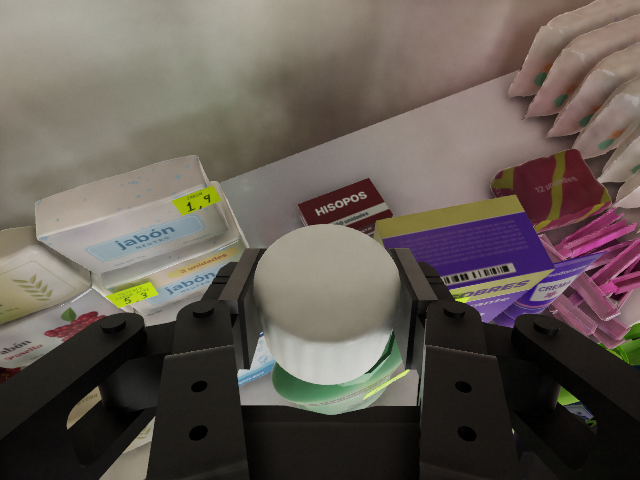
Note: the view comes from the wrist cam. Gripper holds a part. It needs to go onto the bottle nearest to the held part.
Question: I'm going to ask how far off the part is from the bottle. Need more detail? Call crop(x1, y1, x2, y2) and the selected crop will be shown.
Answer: crop(220, 230, 460, 470)
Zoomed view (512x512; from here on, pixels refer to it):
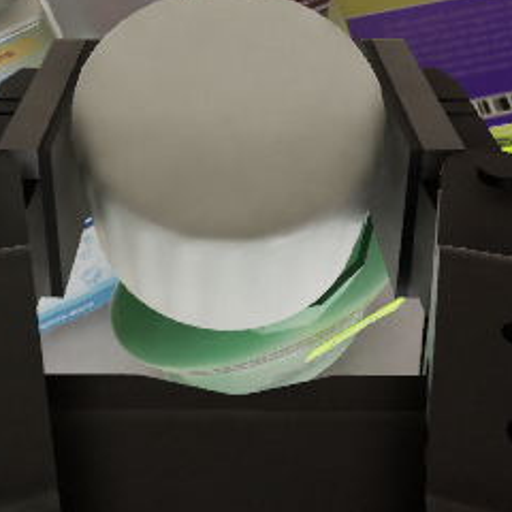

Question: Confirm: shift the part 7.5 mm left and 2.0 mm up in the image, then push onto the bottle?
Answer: No. That move goes the wrong way. Tilt the part's upper end 2° left and 9° down in the image, pivoting on its leading end. Shift the part 7.5 mm right and 2.0 mm up in the image. Then guide it straight on.

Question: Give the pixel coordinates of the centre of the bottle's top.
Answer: [270, 205]

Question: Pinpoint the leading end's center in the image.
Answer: [226, 202]

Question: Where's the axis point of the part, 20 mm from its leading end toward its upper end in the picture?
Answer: [228, 146]

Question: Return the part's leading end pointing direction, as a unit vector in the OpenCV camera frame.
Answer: [0.00, 0.59, 0.81]

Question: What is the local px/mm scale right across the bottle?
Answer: 5.7

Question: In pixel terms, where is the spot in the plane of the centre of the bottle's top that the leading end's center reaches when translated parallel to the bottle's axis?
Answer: [227, 216]

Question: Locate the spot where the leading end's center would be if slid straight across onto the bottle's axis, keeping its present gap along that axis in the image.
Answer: [271, 190]

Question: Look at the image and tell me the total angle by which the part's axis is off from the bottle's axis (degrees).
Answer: 10°
